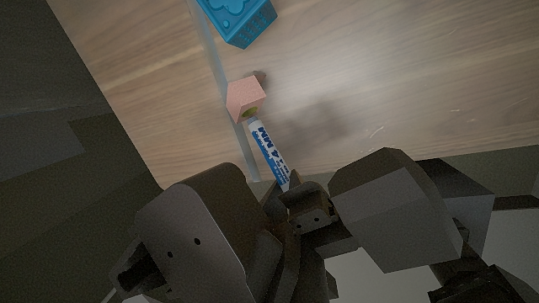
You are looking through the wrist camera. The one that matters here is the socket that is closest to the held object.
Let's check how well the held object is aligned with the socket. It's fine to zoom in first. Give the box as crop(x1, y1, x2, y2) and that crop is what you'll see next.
crop(210, 90, 310, 190)
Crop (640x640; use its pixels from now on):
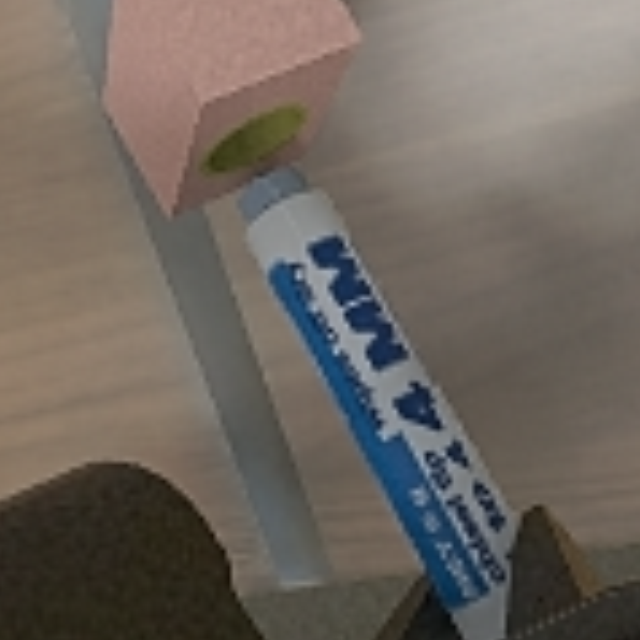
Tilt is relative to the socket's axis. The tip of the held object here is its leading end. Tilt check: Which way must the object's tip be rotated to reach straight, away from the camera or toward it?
The tip must be rotated 4.8° toward the camera.
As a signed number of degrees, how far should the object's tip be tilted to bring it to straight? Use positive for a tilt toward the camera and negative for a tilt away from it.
+4.8°
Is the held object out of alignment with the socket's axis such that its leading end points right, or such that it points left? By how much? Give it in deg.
0.6° right
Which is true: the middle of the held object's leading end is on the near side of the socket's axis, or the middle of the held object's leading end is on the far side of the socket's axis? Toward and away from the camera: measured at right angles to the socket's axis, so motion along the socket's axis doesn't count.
Far side
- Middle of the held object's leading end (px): [260, 171]
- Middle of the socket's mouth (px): [254, 141]
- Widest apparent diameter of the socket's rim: 107 px
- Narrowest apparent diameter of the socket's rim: 35 px
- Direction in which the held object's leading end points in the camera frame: [-0.49, -0.86, 0.15]
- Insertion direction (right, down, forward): [-0.50, -0.86, 0.07]
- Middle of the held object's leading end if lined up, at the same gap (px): [259, 149]
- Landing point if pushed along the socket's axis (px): [256, 164]
